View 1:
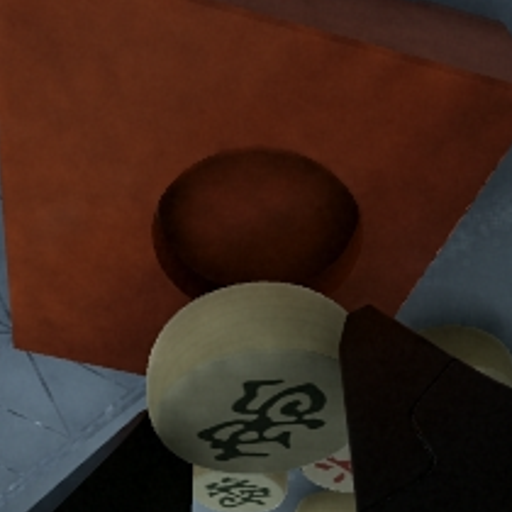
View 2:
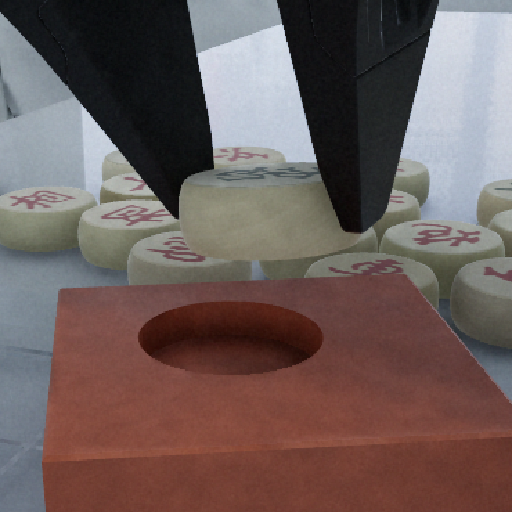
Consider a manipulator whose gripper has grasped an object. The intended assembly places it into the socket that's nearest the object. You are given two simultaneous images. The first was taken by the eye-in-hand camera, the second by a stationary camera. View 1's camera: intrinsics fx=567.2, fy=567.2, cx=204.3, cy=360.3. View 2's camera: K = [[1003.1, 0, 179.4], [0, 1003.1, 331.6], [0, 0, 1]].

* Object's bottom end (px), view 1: (255, 356)
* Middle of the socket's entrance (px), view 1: (255, 244)
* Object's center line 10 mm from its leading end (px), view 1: (260, 403)
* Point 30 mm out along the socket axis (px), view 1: (246, 374)
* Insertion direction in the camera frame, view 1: [0.10, -0.76, 0.64]
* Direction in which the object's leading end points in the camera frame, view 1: [-0.03, -0.75, 0.66]
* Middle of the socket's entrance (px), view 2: (230, 334)
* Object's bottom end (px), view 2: (273, 241)
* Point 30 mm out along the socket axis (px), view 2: (230, 190)
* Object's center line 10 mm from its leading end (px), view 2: (271, 191)
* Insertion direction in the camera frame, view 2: [0.02, 0.92, 0.40]
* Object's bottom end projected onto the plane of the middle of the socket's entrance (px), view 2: (271, 326)
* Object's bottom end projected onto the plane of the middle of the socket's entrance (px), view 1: (259, 284)
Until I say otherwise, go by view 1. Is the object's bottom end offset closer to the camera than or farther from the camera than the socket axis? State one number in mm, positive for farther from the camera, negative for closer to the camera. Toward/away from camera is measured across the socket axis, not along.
9.5
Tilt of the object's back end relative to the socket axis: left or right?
Right
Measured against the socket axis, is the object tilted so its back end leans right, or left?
Right
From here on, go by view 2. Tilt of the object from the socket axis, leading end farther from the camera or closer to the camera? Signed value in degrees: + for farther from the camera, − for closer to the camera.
-7
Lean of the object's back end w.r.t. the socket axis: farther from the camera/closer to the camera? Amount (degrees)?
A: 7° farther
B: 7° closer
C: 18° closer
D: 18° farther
A
